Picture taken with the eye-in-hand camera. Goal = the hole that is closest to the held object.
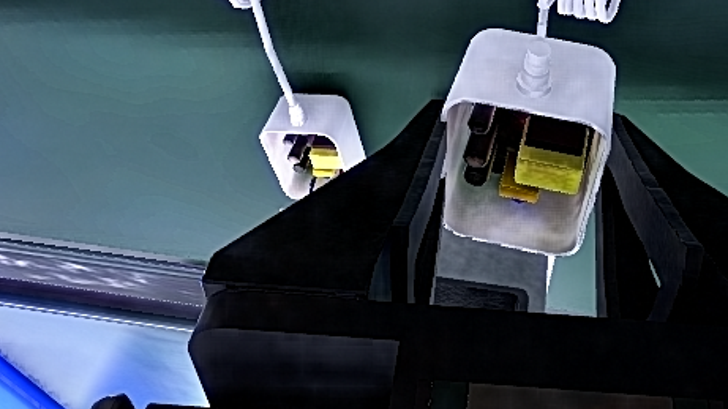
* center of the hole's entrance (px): [462, 323]
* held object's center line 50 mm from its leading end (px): [538, 63]
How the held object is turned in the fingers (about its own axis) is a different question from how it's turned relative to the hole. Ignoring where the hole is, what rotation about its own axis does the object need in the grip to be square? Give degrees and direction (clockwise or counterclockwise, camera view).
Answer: 9° counterclockwise
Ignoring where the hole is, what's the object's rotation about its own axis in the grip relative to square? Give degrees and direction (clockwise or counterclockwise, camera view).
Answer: 9° clockwise
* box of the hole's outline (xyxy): [398, 279, 521, 371]
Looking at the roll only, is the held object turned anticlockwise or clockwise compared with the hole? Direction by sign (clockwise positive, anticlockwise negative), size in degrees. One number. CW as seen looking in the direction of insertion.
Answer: +5
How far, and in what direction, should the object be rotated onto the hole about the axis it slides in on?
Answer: 5 degrees counterclockwise
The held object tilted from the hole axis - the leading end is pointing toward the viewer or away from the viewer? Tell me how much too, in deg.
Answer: away, 2°
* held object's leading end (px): [515, 207]
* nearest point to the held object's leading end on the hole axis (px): [474, 201]
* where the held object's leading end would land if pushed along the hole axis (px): [495, 328]
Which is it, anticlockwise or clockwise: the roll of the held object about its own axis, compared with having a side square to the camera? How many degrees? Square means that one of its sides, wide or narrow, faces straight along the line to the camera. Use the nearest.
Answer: clockwise, 3°
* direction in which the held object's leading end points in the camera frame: [-0.07, 0.70, 0.71]
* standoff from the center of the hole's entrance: 63.4 mm
